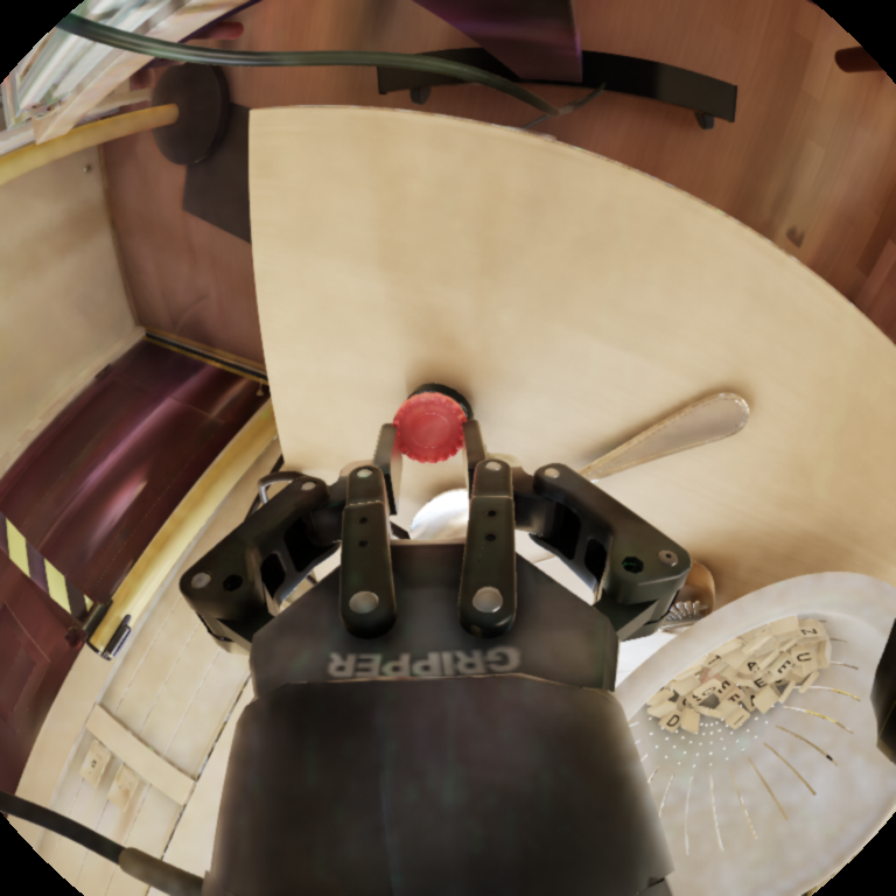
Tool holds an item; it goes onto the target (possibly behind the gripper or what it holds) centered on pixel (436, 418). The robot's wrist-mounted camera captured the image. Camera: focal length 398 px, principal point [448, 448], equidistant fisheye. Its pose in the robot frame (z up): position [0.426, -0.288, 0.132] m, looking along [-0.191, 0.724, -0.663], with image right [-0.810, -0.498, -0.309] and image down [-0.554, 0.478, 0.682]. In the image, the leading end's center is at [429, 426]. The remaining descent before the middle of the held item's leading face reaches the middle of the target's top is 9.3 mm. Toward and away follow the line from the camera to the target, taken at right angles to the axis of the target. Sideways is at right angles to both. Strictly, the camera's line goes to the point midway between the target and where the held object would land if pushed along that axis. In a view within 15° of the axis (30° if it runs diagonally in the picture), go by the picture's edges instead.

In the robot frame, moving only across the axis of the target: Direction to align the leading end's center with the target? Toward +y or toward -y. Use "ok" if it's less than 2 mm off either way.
+y

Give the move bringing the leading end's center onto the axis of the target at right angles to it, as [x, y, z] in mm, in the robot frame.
[-1.6, 3.3, 0.0]

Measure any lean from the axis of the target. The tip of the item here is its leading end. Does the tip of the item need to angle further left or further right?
Further right

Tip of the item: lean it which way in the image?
Right

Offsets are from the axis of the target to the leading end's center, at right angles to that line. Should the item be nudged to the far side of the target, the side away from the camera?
Yes

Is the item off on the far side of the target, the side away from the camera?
No

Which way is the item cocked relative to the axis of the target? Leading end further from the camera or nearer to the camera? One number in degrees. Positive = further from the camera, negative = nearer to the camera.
23

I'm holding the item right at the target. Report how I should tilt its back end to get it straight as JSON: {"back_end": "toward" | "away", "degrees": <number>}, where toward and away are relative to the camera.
{"back_end": "away", "degrees": 23}

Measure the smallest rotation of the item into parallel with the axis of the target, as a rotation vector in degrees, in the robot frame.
[-25, 9, 0]
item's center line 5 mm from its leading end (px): [430, 431]
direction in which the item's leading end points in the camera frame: [-0.06, -0.50, 0.87]
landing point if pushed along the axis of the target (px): [437, 412]
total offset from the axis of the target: 3.7 mm
